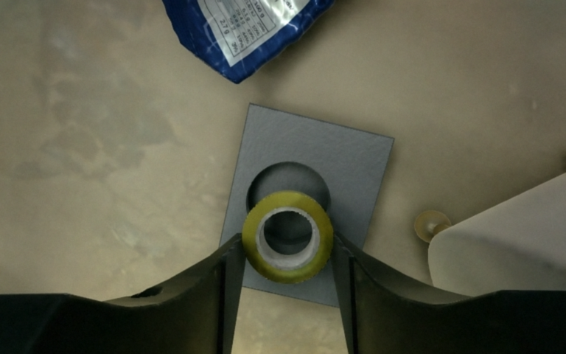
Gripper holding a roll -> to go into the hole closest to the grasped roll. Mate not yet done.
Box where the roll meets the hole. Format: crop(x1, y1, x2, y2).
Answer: crop(180, 140, 380, 340)
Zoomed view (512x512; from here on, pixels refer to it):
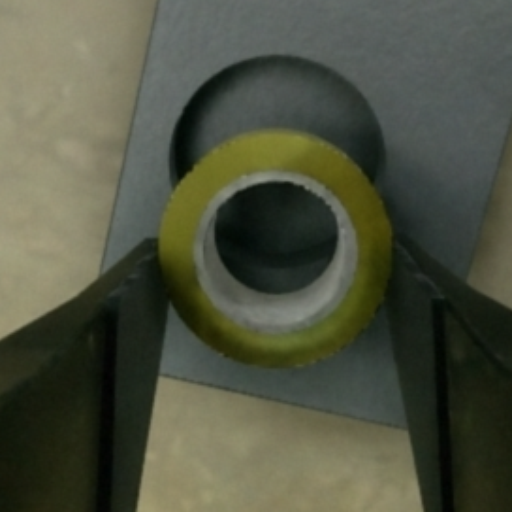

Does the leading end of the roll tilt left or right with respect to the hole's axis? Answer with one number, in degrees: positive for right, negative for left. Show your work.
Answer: Leading end at [276, 232]
10 mm back along its center line: [275, 243]
If it were straight, that would be at [276, 248]
The difference has a component of 1.0 px left
At about 4.6 px/mm, that's 1.0 / 4.6 = 0.2 mm
Its tail end leans asin(0.2 / 10) = 1° that way, so its leading end points right
=> 1

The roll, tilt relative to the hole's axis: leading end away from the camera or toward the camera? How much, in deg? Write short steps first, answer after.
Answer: Leading end at [276, 232]
10 mm back along its center line: [275, 243]
If it were straight, that would be at [276, 248]
The difference has a component of 4.9 px toward the camera
At about 4.44 px/mm, that's 4.9 / 4.44 = 1.1 mm
Its tail end leans asin(1.1 / 10) = 6° that way, so its leading end points away from the camera
=> 6° away

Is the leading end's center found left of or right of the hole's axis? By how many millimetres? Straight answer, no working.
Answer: 1.4 mm left

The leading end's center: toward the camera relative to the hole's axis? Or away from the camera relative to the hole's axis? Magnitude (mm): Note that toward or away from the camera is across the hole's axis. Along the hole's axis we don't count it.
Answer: 13.9 mm away

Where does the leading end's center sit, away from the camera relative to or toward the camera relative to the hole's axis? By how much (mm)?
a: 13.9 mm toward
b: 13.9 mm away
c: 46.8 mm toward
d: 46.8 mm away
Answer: b
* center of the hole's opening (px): [277, 164]
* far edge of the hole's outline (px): [284, 268]
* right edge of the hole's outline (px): [386, 156]
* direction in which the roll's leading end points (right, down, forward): [0.03, -0.02, 1.00]
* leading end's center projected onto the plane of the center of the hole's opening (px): [275, 219]
